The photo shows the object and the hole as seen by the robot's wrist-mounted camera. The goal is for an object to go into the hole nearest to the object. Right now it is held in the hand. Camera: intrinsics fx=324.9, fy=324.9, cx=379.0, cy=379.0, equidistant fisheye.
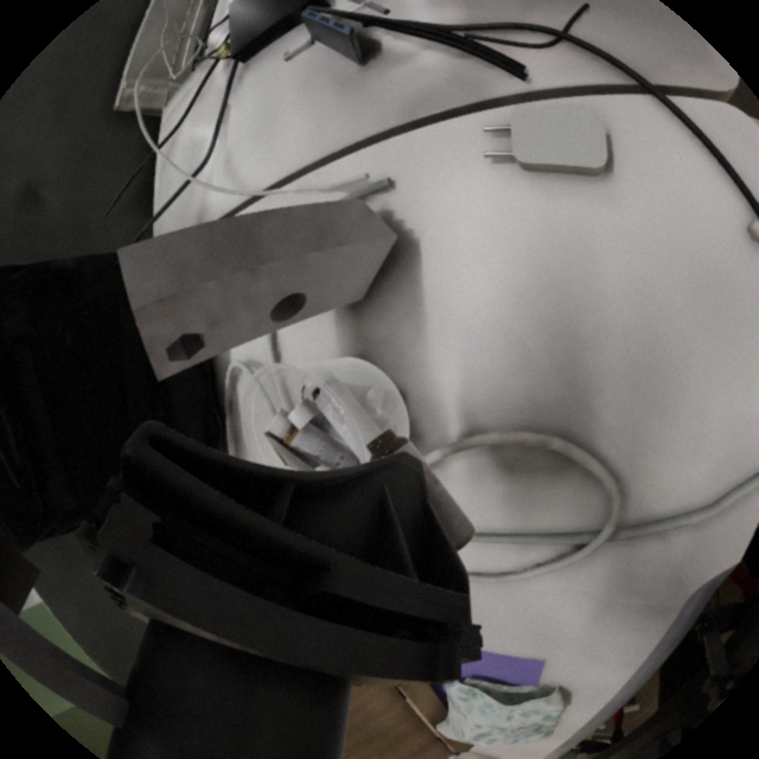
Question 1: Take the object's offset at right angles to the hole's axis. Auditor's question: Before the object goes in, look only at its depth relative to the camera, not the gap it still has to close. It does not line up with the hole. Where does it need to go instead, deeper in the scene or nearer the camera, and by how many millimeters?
Deeper in the scene, 3 mm

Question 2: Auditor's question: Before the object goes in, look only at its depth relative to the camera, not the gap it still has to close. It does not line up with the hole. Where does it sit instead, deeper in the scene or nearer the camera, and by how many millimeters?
Nearer the camera, 3 mm
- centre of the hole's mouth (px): x=288, y=307
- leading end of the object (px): x=378, y=437
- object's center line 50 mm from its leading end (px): x=436, y=514
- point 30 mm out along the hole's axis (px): x=315, y=347
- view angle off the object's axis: 87°
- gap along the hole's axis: 90 mm
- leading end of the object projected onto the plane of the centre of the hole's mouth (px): x=287, y=305
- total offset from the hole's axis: 3 mm
